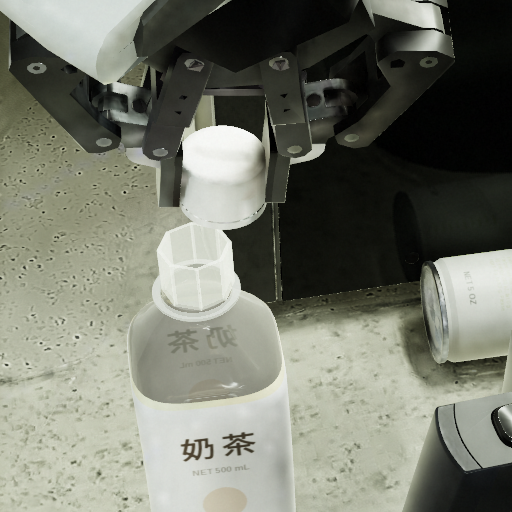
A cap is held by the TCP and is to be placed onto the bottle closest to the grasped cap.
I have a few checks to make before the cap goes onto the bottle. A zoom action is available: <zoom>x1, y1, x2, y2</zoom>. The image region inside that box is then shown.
<zoom>120, 140, 310, 330</zoom>
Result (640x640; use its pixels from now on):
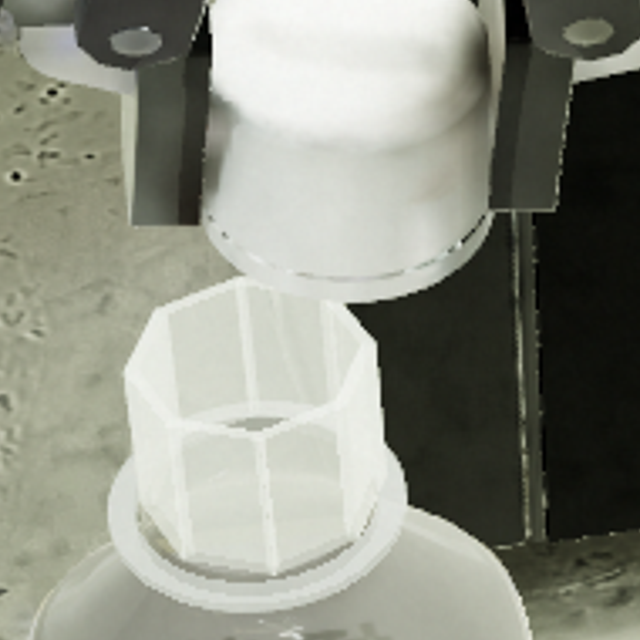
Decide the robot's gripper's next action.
Tilt the cap's top 3° left and 3° farther from the camera, pivoting on its lower end. Shift the cap 11.4 mm left and 13.3 mm closer to the camera. Then guide it straight on.
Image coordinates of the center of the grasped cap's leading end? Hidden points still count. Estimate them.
(346, 202)
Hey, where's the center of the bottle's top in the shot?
(250, 356)
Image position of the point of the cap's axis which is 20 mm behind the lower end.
(344, 58)
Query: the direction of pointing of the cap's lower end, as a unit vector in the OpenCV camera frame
[-0.01, 0.72, 0.70]
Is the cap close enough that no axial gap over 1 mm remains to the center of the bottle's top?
No
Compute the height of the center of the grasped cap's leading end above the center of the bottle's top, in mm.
8.7 mm
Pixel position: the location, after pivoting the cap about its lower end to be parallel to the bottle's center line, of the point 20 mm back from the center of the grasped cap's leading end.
(334, 54)
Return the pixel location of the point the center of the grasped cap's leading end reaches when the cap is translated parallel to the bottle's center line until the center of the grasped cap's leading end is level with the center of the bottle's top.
(350, 265)
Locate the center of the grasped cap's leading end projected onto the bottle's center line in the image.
(244, 293)
